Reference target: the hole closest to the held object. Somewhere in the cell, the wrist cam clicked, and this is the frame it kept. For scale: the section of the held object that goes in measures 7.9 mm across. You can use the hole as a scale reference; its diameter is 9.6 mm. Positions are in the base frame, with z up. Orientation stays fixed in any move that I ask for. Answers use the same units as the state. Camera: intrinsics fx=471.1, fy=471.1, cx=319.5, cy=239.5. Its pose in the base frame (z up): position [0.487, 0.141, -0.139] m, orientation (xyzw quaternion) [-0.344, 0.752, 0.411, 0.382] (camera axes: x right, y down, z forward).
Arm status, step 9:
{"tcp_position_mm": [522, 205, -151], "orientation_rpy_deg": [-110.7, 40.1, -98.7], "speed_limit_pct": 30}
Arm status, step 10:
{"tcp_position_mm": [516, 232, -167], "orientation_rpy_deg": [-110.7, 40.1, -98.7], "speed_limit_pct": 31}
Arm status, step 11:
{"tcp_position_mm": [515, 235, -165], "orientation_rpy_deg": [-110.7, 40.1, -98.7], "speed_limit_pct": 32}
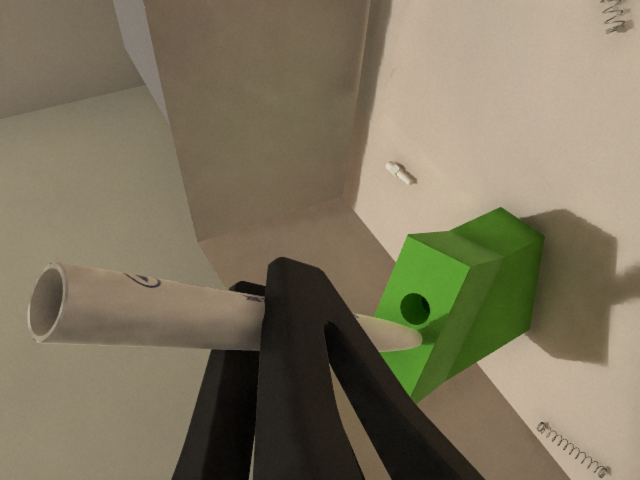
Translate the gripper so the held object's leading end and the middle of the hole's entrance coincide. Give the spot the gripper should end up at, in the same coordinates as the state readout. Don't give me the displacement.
[523, 233, -169]
